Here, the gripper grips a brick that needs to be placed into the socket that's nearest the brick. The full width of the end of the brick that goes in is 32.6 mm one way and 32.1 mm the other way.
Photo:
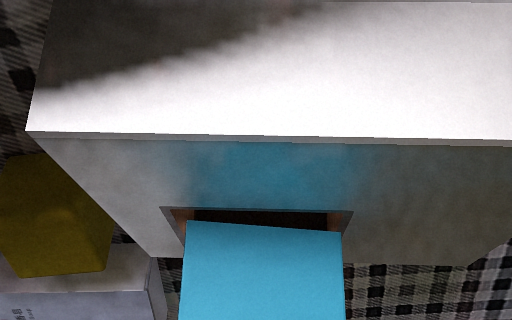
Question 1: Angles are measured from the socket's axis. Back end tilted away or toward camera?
toward
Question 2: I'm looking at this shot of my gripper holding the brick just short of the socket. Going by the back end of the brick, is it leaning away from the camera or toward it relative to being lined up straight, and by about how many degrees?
Toward the camera, 7°
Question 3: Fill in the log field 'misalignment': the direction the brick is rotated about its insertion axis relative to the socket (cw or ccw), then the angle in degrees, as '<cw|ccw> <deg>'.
cw 8
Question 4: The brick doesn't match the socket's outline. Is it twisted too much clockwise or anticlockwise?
clockwise
